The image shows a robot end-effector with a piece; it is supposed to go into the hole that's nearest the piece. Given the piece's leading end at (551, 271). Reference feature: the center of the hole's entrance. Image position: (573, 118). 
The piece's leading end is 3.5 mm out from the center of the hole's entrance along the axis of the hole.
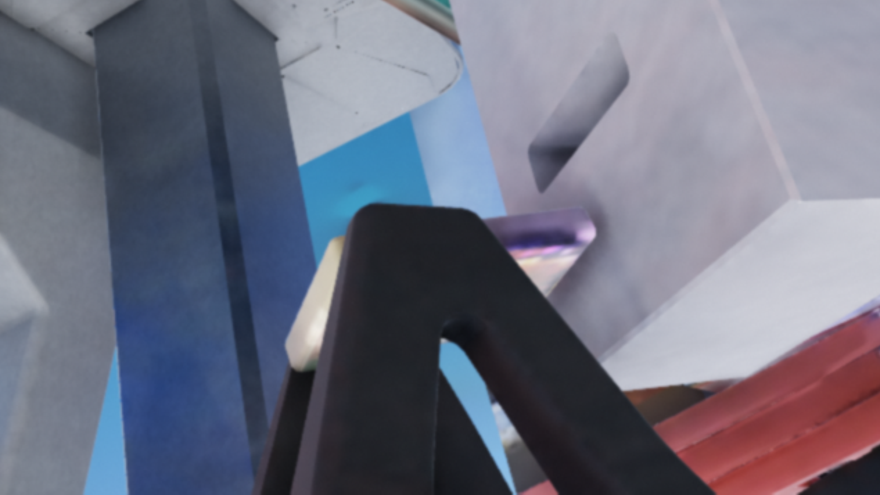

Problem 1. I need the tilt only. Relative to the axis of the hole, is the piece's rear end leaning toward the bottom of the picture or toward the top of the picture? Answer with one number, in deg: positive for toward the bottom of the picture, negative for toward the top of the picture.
4

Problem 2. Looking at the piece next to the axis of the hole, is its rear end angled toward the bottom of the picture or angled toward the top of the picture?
Down

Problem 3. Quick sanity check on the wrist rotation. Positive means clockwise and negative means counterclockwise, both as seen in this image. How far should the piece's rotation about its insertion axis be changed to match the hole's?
6°

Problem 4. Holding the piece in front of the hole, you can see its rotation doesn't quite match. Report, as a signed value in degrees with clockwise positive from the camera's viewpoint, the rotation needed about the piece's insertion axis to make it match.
+6 degrees

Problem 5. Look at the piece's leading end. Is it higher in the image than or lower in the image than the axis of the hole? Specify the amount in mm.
Lower, 19.6 mm

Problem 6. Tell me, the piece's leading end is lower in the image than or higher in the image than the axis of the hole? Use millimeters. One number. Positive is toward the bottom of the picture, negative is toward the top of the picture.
19.6

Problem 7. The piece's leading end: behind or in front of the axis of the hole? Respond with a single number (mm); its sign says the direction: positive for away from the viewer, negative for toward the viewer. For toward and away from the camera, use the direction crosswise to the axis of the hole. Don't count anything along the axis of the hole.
0.3

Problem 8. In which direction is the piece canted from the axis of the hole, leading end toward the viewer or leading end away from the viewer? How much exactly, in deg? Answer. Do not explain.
Away, 7°

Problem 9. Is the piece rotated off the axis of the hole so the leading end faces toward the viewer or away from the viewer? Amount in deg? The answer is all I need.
Away, 7°

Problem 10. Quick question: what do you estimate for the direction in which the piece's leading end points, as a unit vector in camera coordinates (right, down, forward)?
[0.87, -0.12, 0.47]

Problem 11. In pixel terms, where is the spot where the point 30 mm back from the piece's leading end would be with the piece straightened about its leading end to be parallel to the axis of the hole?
(325, 284)

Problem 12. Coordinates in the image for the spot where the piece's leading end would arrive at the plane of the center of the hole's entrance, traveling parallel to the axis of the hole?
(575, 269)
